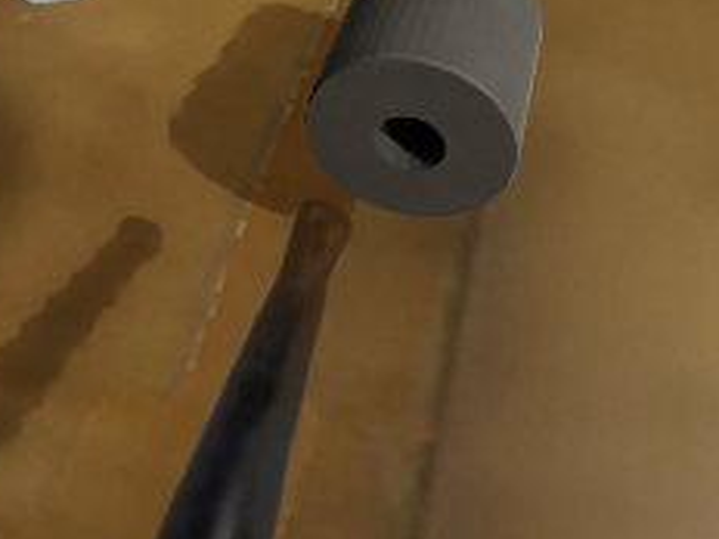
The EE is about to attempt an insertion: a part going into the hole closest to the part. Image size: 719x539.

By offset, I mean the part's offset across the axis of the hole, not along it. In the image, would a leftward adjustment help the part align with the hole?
No

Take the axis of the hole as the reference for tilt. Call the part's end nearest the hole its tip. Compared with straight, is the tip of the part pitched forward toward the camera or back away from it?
The tip is pitched back away from the camera.

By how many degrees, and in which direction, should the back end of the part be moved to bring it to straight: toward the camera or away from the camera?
10°, away from the camera

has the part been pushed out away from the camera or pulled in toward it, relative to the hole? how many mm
pulled in toward the camera, 2.3 mm

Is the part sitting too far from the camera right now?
No
